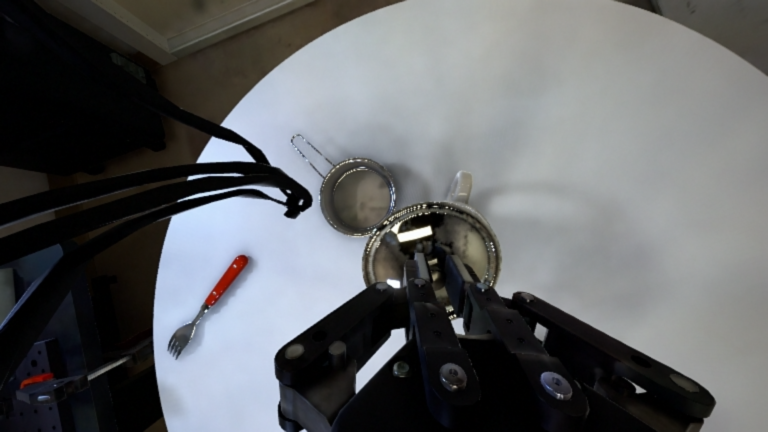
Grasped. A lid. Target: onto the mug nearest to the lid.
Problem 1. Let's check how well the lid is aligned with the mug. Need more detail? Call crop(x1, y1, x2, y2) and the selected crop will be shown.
crop(320, 170, 540, 390)
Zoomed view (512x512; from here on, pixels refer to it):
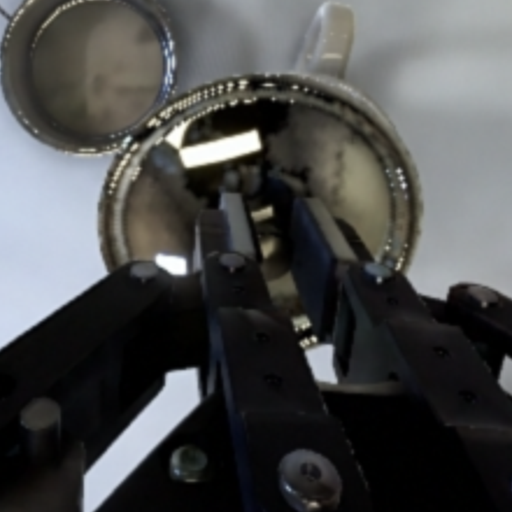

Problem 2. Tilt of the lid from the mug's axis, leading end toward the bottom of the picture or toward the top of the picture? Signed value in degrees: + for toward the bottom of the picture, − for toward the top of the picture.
-20

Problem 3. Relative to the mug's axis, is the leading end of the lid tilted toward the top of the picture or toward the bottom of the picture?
Up

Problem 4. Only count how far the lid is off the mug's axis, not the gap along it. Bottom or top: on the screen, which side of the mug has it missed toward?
bottom

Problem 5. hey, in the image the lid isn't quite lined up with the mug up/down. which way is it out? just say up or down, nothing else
down

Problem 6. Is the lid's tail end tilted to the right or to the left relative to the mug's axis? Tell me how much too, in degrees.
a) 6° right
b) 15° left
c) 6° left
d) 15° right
a

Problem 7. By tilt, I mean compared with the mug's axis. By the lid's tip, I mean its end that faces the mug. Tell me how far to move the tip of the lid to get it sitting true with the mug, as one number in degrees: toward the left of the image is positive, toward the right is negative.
-6°

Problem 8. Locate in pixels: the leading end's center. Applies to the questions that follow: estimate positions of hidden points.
(256, 224)

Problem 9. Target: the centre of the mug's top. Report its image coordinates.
(298, 175)

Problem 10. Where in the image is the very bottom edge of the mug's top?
(298, 282)

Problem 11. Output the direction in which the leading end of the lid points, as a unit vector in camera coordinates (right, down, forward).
[0.03, -0.32, 0.95]

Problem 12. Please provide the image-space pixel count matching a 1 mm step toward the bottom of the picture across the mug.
2.6

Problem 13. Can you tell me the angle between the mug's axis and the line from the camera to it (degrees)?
9°

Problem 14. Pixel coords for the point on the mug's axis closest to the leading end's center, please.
(317, 191)

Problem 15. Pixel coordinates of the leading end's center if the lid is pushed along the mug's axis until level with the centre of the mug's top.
(250, 201)

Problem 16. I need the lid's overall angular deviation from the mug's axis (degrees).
21°
